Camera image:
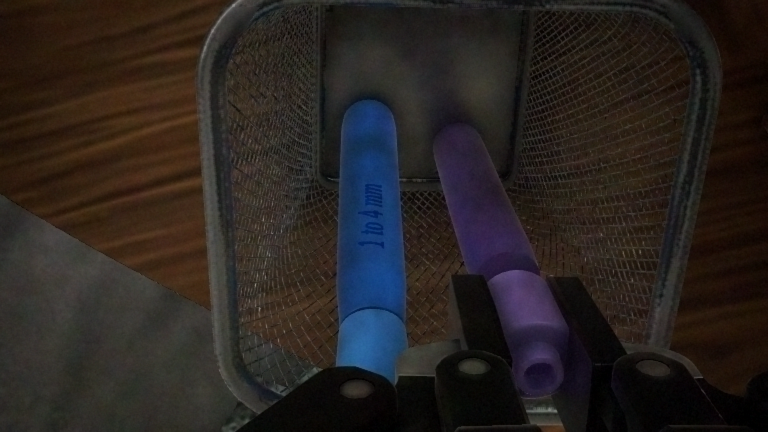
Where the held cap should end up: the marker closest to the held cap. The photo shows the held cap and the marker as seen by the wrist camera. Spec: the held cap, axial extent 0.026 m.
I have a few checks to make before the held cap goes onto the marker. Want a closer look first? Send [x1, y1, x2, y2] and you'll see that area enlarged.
[360, 152, 640, 432]
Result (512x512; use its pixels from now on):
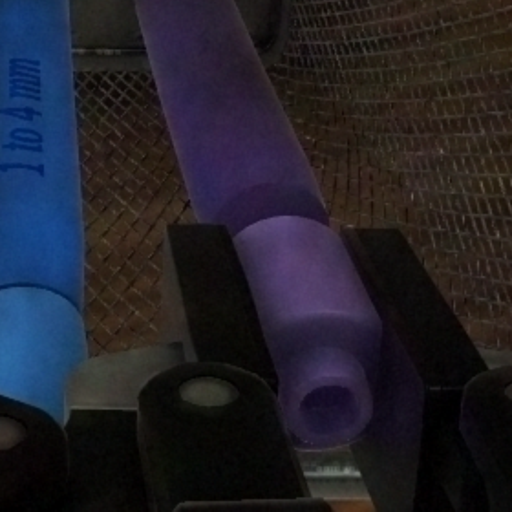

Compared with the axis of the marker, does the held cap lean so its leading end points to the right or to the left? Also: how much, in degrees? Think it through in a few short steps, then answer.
Leading end at (282,272)
20 mm back along its center line: (315,376)
If it were straight, that would be at (316,374)
The difference has a component of 1.7 px to the left
At about 9.81 px/mm, that's 1.7 / 9.81 = 0.2 mm
Its rear end leans asin(0.2 / 20) = 1° that way, so its leading end points to the right
=> right, 1 degree

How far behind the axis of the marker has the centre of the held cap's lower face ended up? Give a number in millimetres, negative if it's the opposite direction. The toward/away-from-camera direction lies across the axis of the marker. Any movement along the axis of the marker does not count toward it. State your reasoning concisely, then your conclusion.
Leading end at (282,272), marker at (270,235)
Gap along the axis ≈ 18.1 mm
Pushed straight on, it lands at (257,197)
Its miss has a component of 40.4 px toward the viewer
Scale that way ≈ 6.81 px/mm
Offset = 40.4 / 6.81 = 5.9 mm
=> -5.9

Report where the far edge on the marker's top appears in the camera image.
(286,285)

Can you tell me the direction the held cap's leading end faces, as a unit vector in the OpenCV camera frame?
[-0.02, -0.44, 0.90]

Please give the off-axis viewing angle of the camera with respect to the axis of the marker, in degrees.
32 degrees

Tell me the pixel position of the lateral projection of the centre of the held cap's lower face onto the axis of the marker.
(296,313)
